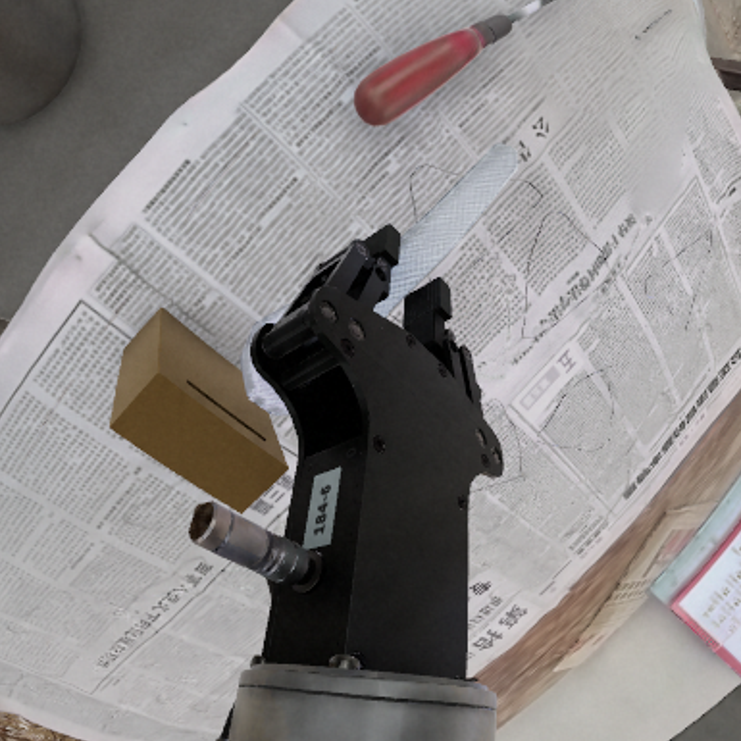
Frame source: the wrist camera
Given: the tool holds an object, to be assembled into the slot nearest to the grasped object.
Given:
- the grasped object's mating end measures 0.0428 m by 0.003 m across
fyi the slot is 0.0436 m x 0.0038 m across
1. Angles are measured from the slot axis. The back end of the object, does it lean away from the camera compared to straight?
No
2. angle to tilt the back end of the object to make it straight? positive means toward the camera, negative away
-6°
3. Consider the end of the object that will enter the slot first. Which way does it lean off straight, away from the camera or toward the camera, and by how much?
Away from the camera, 6°
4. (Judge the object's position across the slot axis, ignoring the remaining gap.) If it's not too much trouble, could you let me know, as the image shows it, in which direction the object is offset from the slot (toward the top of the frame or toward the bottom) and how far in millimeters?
Toward the bottom of the frame, 7.5 mm
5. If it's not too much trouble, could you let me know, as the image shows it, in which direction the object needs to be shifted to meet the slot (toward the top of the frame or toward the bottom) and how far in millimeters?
Toward the top of the frame, 7.5 mm
